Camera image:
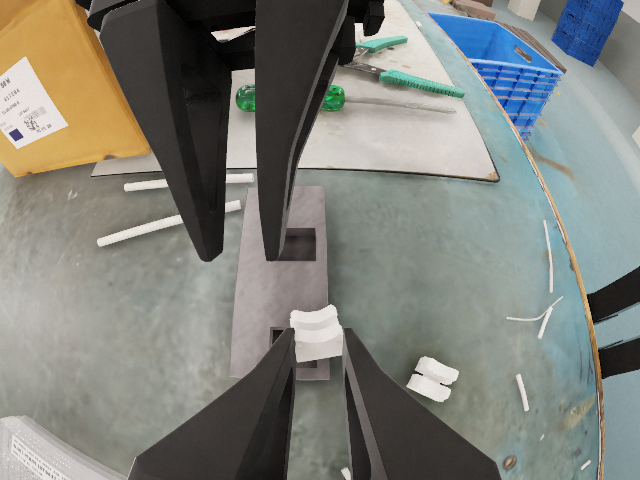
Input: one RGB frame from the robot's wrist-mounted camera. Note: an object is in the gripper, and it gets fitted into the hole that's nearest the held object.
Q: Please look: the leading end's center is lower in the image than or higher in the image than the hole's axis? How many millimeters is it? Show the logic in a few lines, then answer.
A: Leading end at (316, 342), hole at (292, 347)
Gap along the axis ≈ 7.3 mm
Pushed straight in, it lands at (317, 344)
Its miss has a component of 2.6 px up in the image
Scale that way ≈ 2.22 px/mm
Offset = 2.6 / 2.22 = 1.2 mm
Final answer: Higher, 1.2 mm
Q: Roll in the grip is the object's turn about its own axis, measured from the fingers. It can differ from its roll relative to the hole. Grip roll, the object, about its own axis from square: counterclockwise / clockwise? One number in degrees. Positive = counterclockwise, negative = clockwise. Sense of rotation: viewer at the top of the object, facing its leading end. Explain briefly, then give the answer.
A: Across its leading end, its midline runs from (293, 346) to (339, 338)
Square in the fingers, that would run from (293, 342) to (340, 342)
So it's rolled about 11° counterclockwise
Final answer: 11
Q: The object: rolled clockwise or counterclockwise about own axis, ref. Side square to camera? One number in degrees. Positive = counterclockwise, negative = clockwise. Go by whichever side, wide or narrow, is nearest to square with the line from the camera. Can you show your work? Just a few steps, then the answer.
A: Across its leading end, its midline runs from (293, 346) to (339, 338)
Square to the camera, that would run from (293, 343) to (340, 341)
So it's rolled about 8° counterclockwise
Final answer: 8
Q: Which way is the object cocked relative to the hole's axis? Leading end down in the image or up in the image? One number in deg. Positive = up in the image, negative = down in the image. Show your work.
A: Leading end at (316, 342)
10 mm back along its center line: (316, 328)
If it were straight, that would be at (316, 339)
The difference has a component of 11.5 px up in the image
At about 2.51 px/mm, that's 11.5 / 2.51 = 4.6 mm
Its top leans asin(4.6 / 10) = 27° that way, so its leading end points down in the image
Final answer: -27
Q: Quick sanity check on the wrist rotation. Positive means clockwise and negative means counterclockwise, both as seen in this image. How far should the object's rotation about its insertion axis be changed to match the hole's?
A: 10°
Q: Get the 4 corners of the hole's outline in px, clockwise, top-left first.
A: (269, 326), (316, 326), (316, 367), (268, 367)
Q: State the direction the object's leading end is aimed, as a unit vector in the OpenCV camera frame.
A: [0.02, 0.82, 0.57]
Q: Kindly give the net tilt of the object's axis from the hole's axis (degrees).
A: 27°
